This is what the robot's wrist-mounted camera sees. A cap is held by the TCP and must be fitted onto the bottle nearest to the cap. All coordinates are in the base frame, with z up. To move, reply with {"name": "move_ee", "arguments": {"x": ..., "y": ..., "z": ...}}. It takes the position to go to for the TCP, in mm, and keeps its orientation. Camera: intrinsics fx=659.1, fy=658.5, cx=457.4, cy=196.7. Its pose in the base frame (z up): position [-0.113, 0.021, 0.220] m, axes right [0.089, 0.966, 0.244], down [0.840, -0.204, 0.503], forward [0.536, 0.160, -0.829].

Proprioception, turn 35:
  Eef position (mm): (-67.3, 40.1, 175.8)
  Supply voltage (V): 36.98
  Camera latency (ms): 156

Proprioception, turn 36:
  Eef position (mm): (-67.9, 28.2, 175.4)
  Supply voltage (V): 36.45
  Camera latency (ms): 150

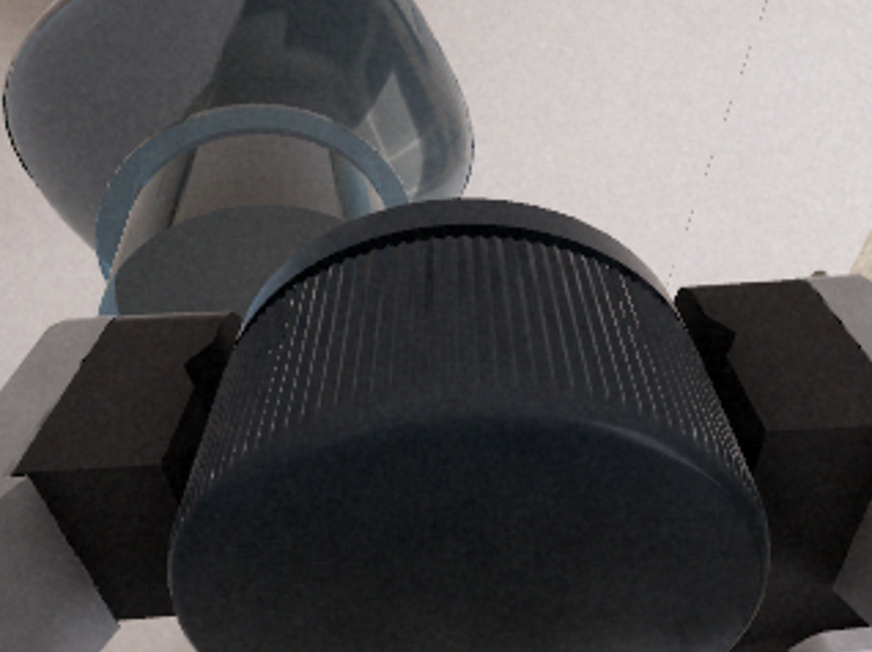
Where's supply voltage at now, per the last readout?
36.45 V
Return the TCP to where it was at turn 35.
{"name": "move_ee", "arguments": {"x": -67.3, "y": 40.1, "z": 175.8}}
